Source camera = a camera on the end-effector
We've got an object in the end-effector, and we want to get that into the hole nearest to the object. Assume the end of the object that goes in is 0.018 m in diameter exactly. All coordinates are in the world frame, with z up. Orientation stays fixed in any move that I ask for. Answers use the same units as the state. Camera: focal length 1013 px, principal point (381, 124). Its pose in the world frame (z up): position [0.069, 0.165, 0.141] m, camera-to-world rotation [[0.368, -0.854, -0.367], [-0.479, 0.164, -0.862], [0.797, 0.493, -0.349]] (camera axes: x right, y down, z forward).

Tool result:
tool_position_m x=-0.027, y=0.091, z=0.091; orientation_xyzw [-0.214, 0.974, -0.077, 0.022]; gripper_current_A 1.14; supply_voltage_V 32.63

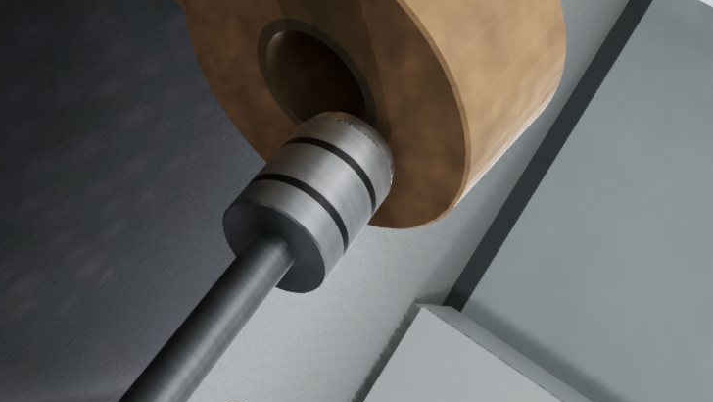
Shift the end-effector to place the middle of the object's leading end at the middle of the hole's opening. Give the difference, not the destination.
x=0.007, y=0.001, z=-0.010
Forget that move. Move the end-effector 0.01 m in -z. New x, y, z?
x=-0.027, y=0.091, z=0.081
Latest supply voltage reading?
32.63 V
